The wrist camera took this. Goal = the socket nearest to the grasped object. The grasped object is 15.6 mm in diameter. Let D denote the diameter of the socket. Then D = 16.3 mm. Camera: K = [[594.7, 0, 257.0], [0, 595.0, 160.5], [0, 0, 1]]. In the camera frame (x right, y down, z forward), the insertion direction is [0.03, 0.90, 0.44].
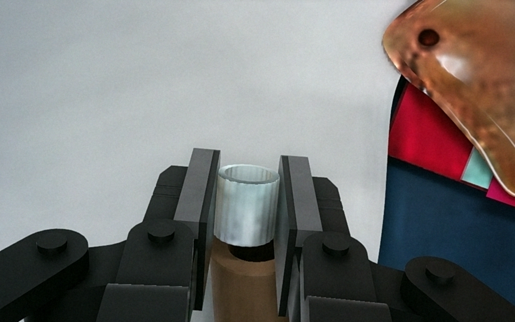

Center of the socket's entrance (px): [257, 244]
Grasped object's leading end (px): [243, 234]
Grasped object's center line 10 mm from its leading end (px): [246, 198]
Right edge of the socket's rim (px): [288, 243]
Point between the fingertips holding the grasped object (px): [247, 198]
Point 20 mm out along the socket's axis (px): [255, 179]
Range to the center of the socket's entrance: 16.3 cm
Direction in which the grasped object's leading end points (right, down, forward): [-0.09, 0.95, 0.29]
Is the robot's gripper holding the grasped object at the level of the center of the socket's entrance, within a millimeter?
No
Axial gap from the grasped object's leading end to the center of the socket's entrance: 7.7 mm
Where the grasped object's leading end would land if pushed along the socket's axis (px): [244, 259]
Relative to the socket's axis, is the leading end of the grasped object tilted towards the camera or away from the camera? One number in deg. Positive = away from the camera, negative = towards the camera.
-9
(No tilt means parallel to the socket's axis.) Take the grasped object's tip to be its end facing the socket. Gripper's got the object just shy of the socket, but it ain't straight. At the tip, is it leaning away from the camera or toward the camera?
Toward
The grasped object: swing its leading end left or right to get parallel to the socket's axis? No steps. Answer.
Right
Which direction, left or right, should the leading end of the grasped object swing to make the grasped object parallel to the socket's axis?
Right
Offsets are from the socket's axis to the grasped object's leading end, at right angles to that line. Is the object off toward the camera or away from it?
toward
